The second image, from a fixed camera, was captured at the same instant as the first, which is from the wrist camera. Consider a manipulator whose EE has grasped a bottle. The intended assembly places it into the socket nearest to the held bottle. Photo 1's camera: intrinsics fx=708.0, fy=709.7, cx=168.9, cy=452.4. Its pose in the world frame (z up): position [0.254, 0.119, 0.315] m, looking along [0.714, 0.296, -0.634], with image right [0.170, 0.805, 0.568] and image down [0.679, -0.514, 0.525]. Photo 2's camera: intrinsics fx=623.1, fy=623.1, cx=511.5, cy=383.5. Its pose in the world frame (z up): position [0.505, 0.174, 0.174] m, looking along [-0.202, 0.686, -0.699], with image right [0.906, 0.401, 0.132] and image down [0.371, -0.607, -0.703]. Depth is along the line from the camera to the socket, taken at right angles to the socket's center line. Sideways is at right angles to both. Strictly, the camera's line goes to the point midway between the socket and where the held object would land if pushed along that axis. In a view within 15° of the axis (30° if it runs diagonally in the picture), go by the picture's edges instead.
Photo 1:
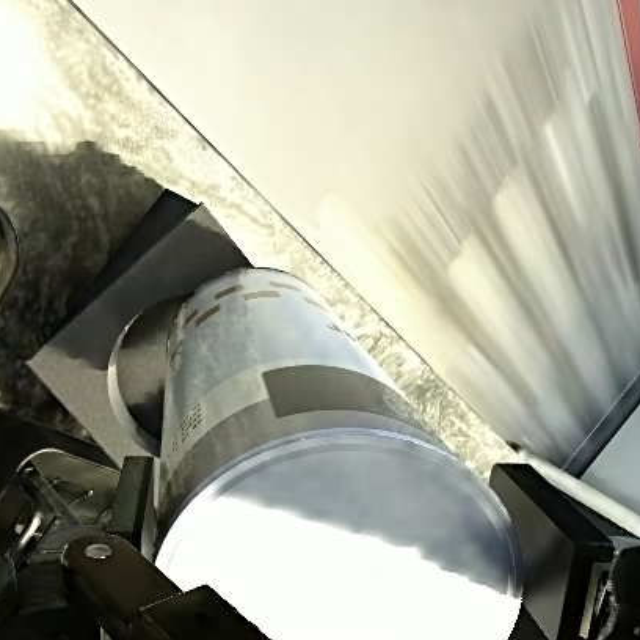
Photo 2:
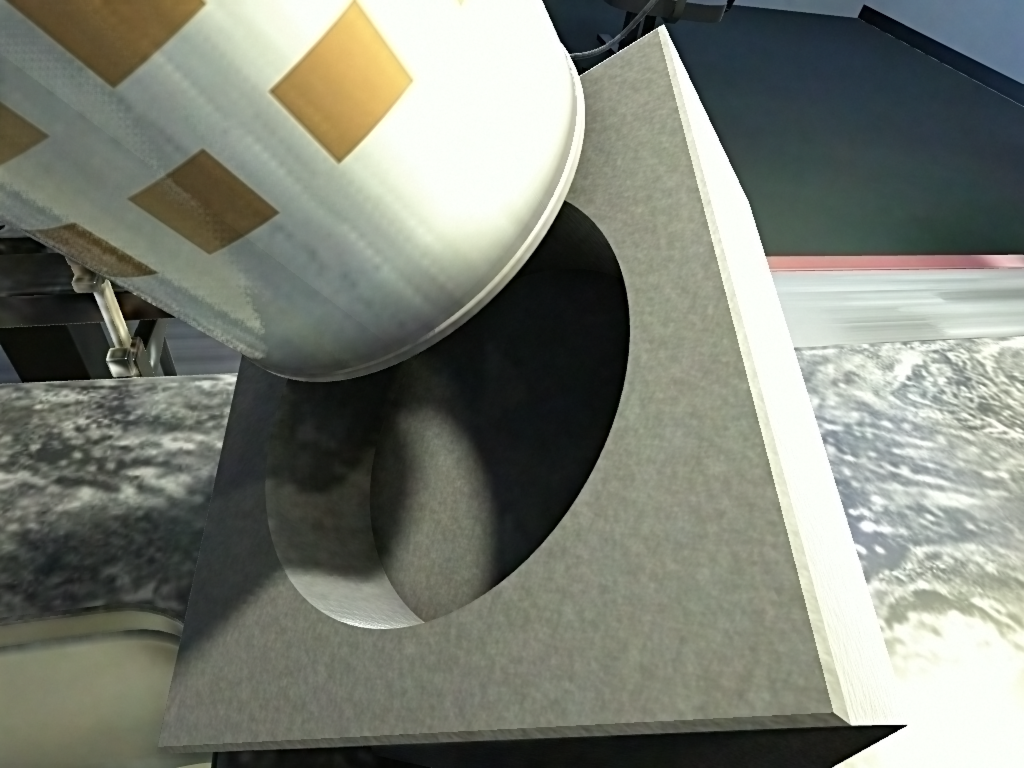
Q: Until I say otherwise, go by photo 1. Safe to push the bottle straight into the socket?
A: Not yet. Swing the bottle's rear end 3.4° to the left and 8.3° toward the top of the picture, pivoting on its leading end. Shift the bottle 26.3 mm to the left and 15.6 mm toward the bottom of the picture. Then guide it straight in.
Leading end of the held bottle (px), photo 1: (252, 355)
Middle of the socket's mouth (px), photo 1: (193, 382)
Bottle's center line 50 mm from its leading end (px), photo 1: (265, 394)
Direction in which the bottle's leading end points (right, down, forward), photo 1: [0.01, -0.41, 0.91]
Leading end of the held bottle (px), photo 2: (381, 184)
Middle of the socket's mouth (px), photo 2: (416, 382)
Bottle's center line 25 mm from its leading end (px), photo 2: (275, 69)
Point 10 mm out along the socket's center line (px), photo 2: (375, 358)
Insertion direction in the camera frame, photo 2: [0.56, 0.39, 0.73]
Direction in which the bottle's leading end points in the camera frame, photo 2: [0.43, 0.39, 0.81]
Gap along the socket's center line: 16.9 mm
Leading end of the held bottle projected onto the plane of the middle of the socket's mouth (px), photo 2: (444, 239)
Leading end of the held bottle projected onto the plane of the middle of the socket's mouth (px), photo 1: (251, 349)
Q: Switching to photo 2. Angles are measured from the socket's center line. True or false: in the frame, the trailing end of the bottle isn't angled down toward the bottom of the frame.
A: True
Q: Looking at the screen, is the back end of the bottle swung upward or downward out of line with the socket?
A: upward
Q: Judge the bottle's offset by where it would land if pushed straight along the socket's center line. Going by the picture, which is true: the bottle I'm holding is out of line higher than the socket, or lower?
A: higher
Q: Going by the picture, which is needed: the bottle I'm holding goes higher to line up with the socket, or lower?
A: lower
